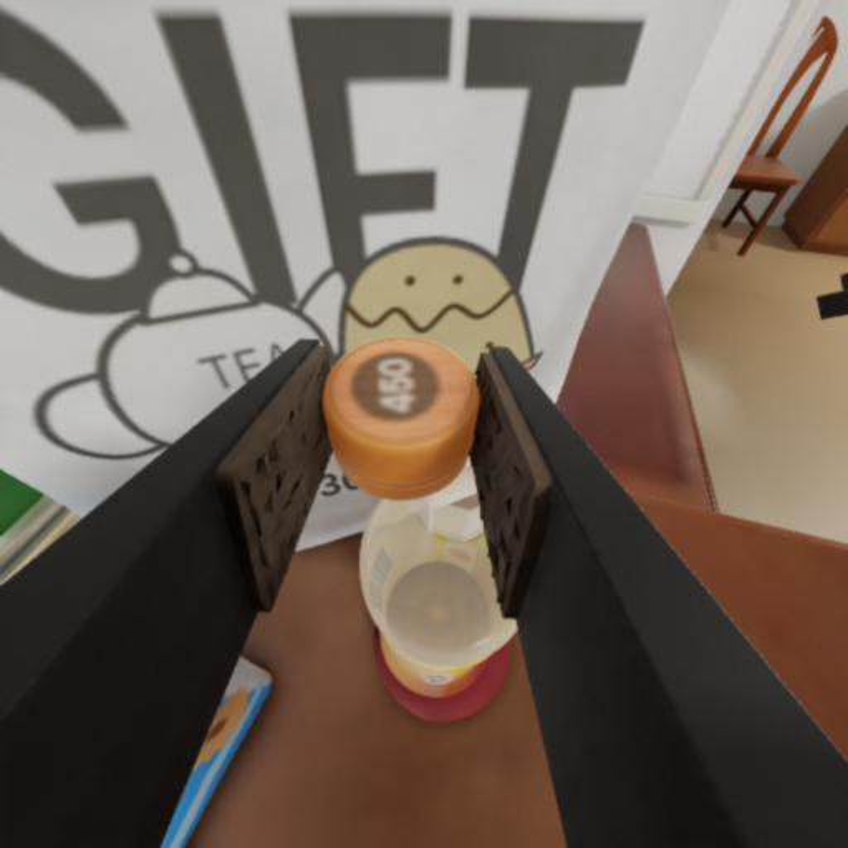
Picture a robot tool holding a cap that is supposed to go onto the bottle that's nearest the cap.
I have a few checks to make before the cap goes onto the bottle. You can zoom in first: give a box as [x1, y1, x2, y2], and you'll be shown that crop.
[270, 260, 600, 590]
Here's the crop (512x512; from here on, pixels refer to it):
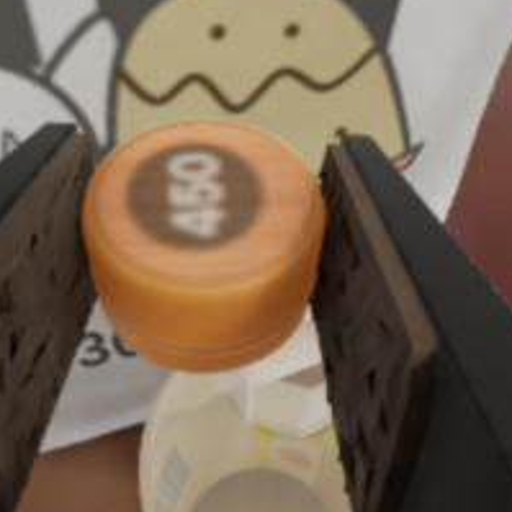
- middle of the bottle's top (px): (297, 324)
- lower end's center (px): (206, 277)
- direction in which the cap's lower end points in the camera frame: [-0.04, 0.59, 0.80]
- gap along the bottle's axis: 11.3 mm
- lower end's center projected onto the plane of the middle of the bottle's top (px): (208, 319)

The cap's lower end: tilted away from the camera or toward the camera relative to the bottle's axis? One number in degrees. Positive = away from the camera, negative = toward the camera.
3.9

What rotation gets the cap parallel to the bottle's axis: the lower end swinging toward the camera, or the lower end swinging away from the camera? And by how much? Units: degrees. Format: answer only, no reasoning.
toward, 3.9°
